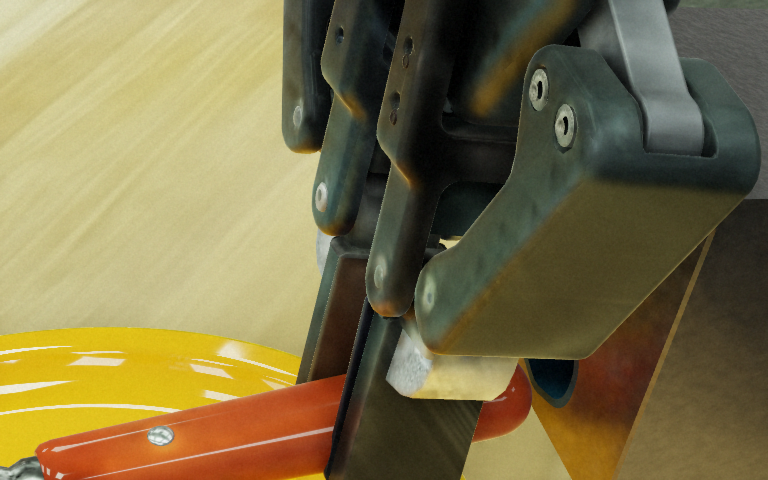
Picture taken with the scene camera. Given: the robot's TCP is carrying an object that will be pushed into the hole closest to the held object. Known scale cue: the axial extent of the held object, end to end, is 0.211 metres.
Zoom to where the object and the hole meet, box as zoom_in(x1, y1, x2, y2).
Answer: zoom_in(220, 20, 680, 480)
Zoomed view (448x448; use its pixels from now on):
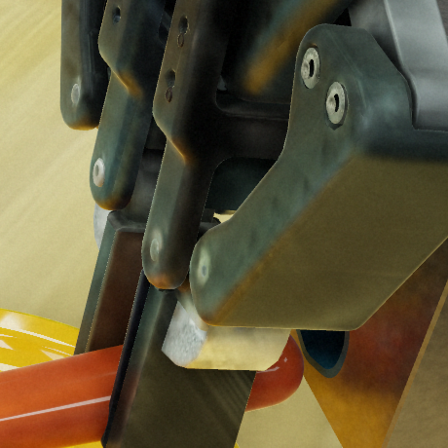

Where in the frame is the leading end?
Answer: (298, 354)

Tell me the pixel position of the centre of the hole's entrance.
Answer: (319, 317)

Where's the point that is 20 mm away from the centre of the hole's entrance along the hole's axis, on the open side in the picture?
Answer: (218, 322)

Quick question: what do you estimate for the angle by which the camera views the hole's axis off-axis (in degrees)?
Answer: 63

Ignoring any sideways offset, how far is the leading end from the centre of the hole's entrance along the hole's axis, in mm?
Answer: 2.6 mm

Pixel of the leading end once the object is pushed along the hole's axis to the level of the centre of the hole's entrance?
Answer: (311, 353)

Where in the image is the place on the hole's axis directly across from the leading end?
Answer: (306, 318)

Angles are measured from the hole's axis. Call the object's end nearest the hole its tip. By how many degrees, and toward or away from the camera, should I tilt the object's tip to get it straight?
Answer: 6 degrees, away from the camera.

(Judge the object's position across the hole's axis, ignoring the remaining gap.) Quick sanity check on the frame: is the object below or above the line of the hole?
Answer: Below

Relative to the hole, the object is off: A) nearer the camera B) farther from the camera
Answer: B

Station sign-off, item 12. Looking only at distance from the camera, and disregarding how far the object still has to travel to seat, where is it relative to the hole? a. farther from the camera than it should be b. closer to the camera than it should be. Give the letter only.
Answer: a
